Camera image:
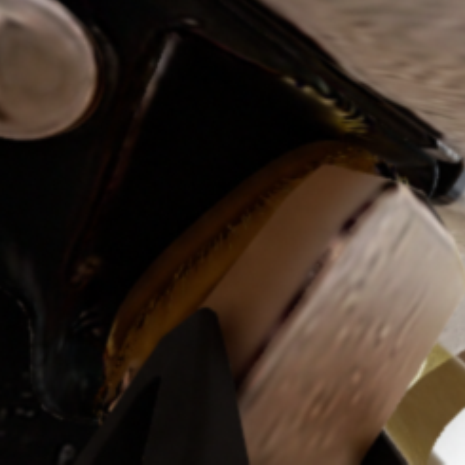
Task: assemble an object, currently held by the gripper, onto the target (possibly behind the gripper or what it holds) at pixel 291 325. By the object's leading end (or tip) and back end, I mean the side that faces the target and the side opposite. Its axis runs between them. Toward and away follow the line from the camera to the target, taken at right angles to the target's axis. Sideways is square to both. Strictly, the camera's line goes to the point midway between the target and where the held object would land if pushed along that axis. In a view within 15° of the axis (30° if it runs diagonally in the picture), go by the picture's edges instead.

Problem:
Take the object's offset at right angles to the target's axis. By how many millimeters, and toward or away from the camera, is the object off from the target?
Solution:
9 mm toward the camera.
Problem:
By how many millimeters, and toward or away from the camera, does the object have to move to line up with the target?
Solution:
9 mm away from the camera.
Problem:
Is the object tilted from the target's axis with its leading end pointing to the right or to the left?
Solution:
left
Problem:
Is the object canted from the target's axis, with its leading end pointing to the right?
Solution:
no
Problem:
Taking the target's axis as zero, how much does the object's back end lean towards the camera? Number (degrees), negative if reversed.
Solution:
2
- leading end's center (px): (286, 315)
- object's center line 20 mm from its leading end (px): (319, 361)
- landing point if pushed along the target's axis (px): (280, 304)
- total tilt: 5°
